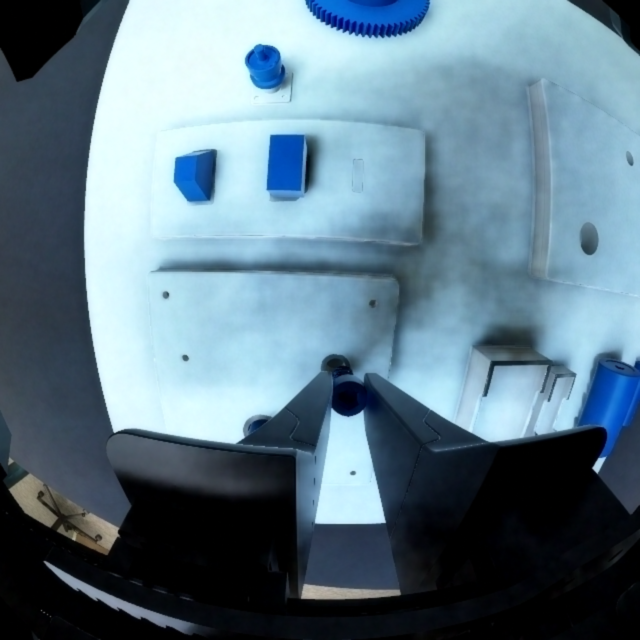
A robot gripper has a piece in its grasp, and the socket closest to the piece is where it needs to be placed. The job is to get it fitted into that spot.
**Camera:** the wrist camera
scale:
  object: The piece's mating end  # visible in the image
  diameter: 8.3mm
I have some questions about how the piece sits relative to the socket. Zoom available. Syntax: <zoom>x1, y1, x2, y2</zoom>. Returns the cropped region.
<zoom>290, 330, 390, 430</zoom>
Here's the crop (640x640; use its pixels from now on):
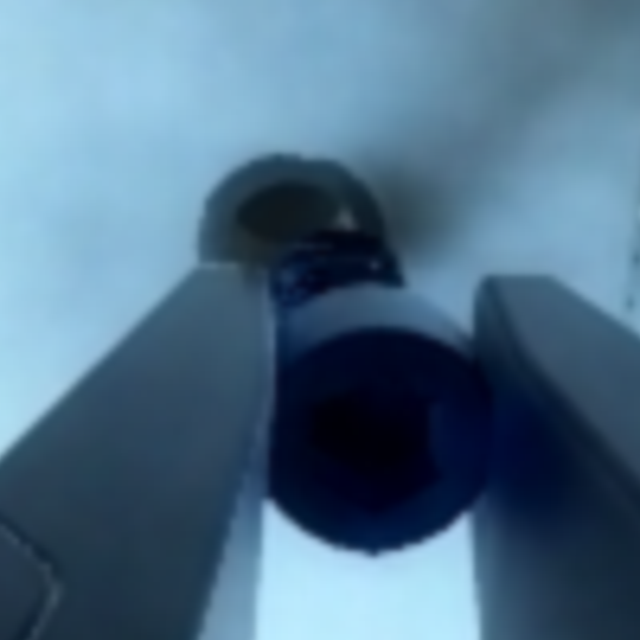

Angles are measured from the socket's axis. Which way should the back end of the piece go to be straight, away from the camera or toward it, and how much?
Away from the camera, 7.4 degrees.

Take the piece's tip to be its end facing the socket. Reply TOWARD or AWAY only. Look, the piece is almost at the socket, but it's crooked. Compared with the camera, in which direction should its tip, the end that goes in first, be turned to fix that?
TOWARD

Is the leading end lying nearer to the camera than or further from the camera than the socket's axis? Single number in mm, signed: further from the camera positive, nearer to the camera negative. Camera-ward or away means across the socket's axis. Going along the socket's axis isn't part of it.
1.6

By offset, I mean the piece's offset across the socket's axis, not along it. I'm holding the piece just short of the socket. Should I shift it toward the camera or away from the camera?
I should shift it toward the camera.

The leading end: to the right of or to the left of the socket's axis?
Right

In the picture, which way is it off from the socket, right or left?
right

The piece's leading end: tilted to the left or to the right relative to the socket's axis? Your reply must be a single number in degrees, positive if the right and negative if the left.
-1.5

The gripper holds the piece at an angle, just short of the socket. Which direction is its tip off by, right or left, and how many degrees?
Left, 1.5 degrees

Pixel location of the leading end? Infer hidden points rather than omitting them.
(339, 285)

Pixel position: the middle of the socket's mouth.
(291, 242)

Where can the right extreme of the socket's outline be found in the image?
(357, 234)

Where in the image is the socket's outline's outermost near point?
(284, 181)

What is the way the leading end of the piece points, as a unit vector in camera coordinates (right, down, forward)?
[0.00, -0.12, 0.99]

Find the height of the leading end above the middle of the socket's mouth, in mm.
4.5 mm

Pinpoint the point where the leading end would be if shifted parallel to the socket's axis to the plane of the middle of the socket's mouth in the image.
(335, 258)

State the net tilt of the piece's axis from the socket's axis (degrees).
7.6°
